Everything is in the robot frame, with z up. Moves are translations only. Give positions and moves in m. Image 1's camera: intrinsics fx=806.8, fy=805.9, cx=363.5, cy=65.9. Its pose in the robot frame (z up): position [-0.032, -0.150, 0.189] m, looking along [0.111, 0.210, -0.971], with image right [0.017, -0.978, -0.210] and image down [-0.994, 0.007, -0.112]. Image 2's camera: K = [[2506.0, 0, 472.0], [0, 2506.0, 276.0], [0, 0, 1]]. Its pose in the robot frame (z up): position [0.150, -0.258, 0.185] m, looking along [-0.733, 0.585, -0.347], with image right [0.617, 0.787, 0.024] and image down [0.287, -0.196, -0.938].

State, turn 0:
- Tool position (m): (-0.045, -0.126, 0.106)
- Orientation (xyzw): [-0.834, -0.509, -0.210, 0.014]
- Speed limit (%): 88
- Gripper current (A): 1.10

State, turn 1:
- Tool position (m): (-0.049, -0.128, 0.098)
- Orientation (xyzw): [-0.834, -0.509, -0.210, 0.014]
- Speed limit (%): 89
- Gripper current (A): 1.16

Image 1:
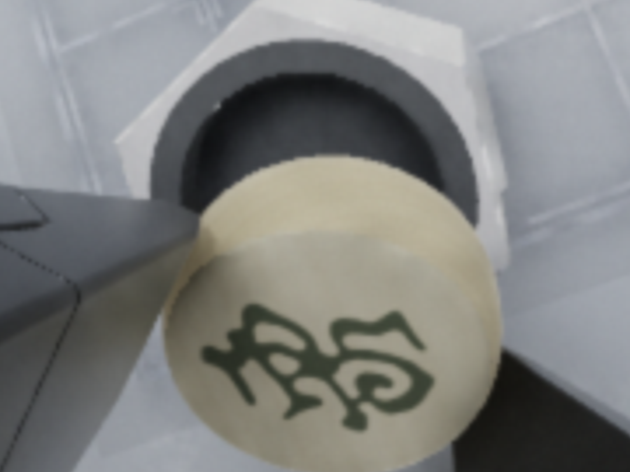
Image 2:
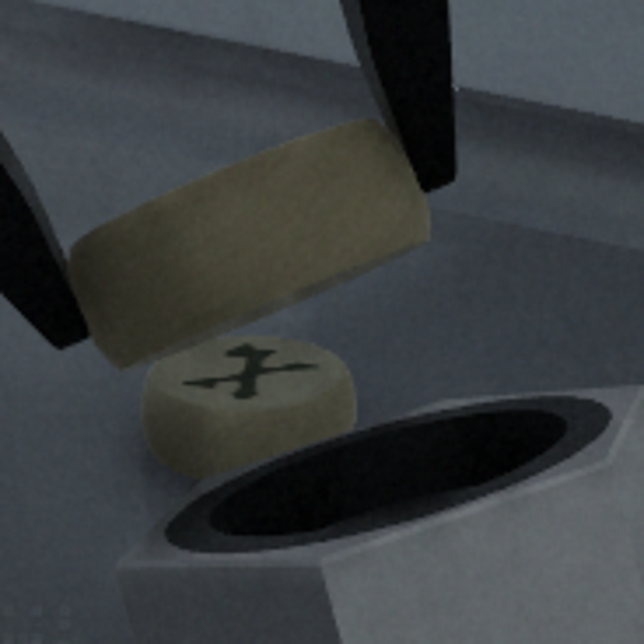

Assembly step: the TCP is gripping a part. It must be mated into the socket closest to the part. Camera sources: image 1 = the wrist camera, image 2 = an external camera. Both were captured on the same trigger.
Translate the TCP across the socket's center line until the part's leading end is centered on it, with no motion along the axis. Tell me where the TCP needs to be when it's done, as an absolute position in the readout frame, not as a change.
(-0.048, -0.121, 0.099)

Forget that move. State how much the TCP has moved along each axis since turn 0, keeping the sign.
(-0.004, -0.002, -0.008)
